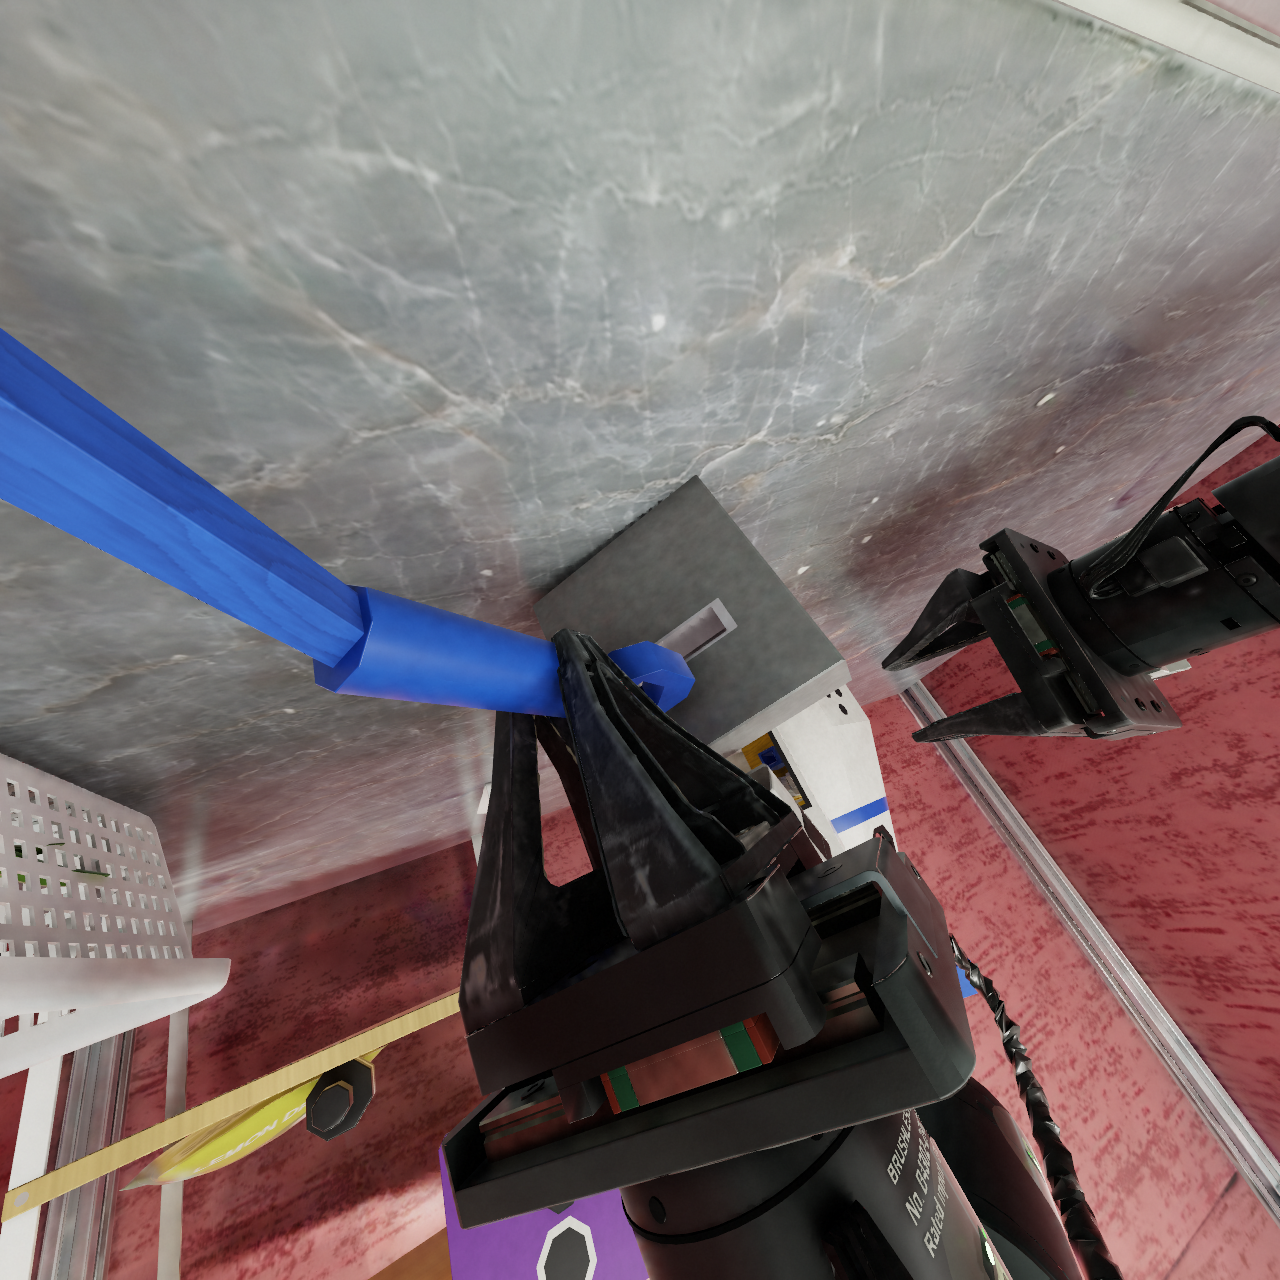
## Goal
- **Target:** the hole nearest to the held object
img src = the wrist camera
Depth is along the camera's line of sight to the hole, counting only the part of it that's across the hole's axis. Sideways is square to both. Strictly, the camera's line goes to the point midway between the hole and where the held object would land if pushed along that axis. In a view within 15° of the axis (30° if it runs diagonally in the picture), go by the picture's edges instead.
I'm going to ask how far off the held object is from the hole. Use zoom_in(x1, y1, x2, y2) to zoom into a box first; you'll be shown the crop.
zoom_in(150, 350, 780, 980)
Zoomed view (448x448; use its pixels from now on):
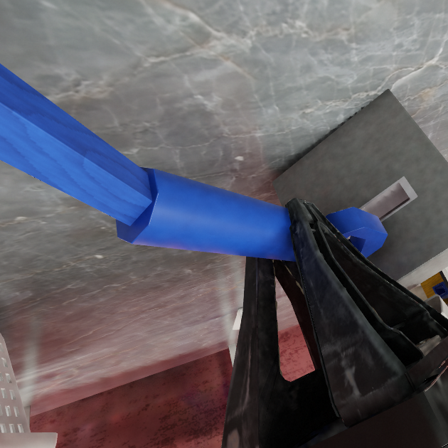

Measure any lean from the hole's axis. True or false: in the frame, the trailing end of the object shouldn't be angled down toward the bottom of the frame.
True

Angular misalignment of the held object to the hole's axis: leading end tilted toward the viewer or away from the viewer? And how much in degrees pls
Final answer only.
Toward, 3 deg

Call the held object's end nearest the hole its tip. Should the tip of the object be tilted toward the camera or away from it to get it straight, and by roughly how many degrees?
Away from the camera, 3°
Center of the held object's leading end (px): (360, 249)
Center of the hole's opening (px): (374, 212)
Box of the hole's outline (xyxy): [340, 182, 410, 241]
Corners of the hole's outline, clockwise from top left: (340, 223), (398, 182), (410, 199), (349, 241)
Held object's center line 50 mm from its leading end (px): (302, 237)
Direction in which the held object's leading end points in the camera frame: [0.53, 0.21, 0.82]
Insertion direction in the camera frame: [0.45, 0.28, 0.84]
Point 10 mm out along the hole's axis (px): (367, 207)
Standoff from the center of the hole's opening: 5.5 mm
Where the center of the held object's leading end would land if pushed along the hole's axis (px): (364, 251)
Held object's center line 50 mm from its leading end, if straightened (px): (311, 229)
